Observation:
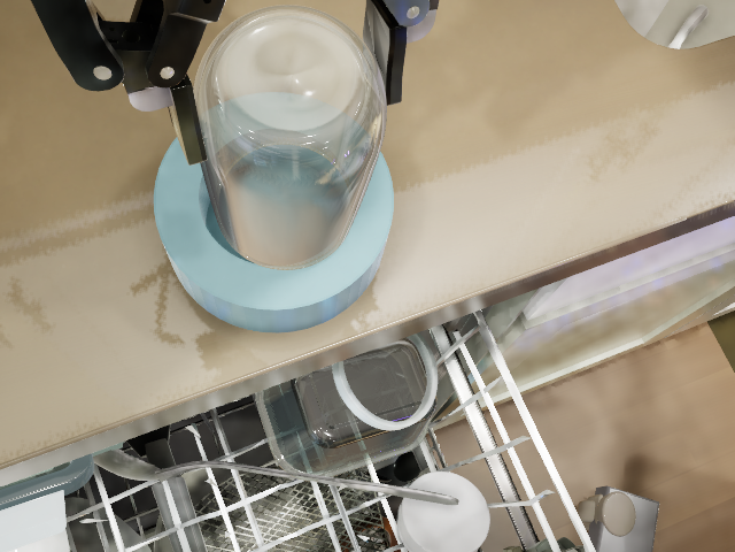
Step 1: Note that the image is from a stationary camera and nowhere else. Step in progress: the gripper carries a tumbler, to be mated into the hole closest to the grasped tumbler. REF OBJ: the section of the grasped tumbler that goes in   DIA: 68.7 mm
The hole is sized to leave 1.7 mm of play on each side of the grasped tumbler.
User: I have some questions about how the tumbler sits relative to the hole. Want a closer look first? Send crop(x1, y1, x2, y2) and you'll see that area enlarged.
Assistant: crop(90, 40, 440, 390)
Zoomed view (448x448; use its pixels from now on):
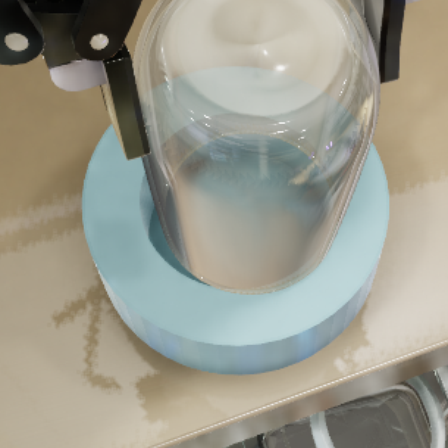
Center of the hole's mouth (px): (237, 198)
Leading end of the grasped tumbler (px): (250, 210)
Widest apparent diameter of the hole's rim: 194 px
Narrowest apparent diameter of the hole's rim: 175 px
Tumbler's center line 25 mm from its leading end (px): (251, 182)
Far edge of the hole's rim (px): (233, 113)
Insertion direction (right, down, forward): [-0.08, 0.33, 0.94]
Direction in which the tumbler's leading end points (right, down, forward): [-0.12, 0.30, 0.95]
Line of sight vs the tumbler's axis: 22 degrees
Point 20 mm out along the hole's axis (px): (236, 174)
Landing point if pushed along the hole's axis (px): (250, 214)
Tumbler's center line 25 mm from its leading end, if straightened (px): (249, 180)
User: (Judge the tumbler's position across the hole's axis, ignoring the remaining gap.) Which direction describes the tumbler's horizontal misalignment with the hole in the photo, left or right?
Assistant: Right
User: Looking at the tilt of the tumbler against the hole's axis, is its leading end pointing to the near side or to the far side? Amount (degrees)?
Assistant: 2 degrees to the far side
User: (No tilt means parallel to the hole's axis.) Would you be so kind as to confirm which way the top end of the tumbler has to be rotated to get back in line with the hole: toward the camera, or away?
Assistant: Away
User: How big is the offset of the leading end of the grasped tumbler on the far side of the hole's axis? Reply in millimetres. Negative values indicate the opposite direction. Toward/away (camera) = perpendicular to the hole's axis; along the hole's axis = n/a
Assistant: -6.8
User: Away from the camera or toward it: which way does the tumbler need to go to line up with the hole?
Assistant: away
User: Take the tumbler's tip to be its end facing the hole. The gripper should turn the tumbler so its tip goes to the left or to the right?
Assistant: So the tip goes to the right.
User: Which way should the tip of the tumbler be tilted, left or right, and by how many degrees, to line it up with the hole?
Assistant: Right, 2 degrees
